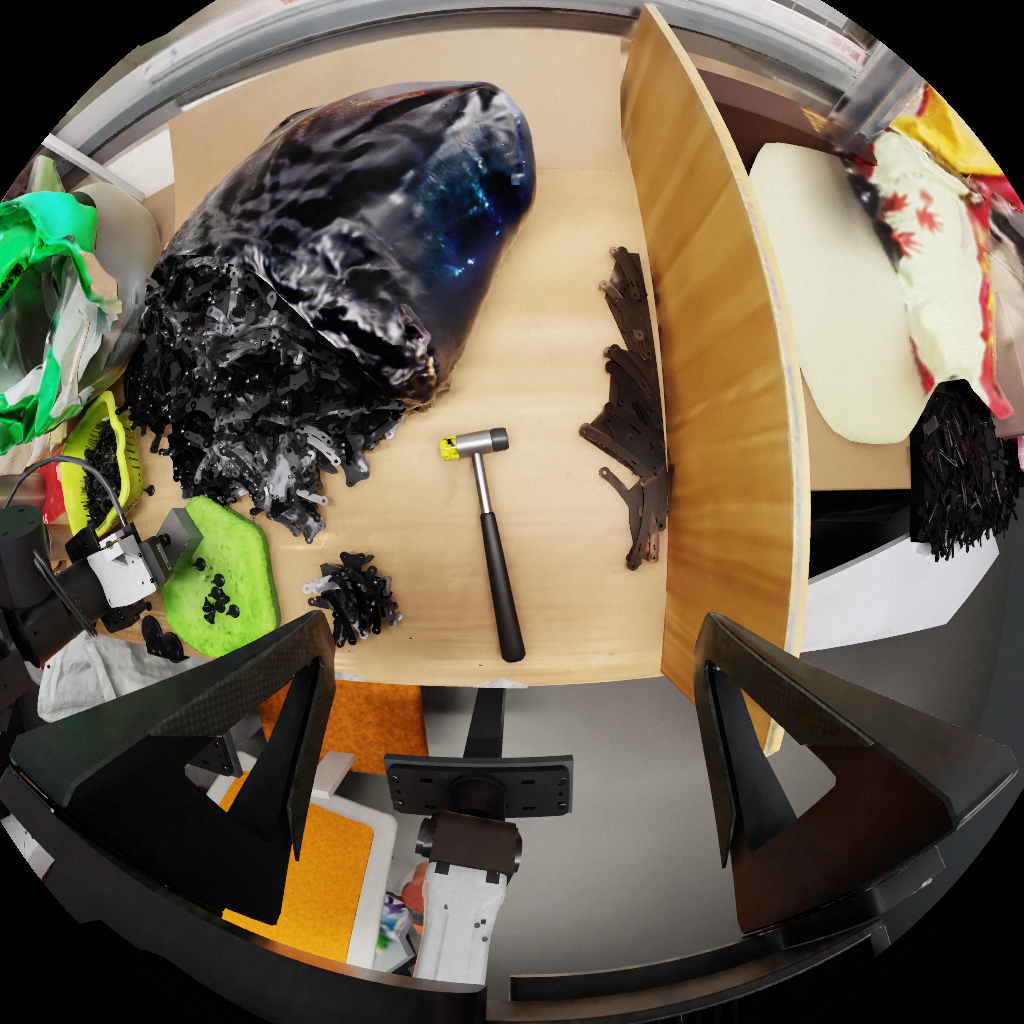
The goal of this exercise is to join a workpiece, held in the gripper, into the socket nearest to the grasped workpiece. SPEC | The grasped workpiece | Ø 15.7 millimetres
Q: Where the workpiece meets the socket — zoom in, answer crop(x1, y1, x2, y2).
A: crop(120, 470, 220, 570)
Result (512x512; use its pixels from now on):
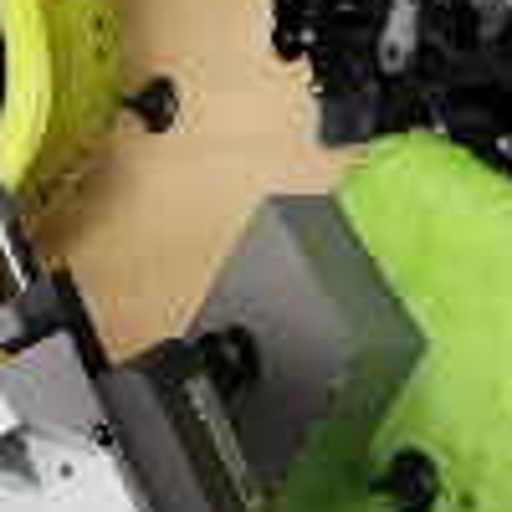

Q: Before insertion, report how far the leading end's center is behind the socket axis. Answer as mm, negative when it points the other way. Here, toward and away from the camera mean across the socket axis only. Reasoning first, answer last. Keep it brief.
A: Leading end at (222, 363), socket at (236, 362)
Gap along the axis ≈ 4.6 mm
Pushed straight in, it lands at (236, 362)
Its miss has a component of 0.5 px away from the viewer
Scale that way ≈ 2.61 px/mm
Offset = 0.5 / 2.61 = 0.2 mm
=> 0.2

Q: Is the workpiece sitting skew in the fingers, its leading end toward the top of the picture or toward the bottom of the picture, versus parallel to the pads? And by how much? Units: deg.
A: Unclear from this view: probably between 22° up and 25° down. I'd look again from closer, or from another side.

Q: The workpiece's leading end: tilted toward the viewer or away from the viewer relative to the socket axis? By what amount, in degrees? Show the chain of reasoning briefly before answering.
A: Leading end at (222, 363)
10 mm back along its center line: (199, 376)
If it were straight, that would be at (191, 366)
The difference has a component of 5.4 px toward the viewer
At about 2.6 px/mm, that's 5.4 / 2.6 = 2.1 mm
Its back end leans asin(2.1 / 10) = 12° that way, so its leading end points away from the viewer
=> 12° away
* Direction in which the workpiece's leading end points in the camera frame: [-0.21, -0.22, 0.95]
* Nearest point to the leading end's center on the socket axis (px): (222, 363)
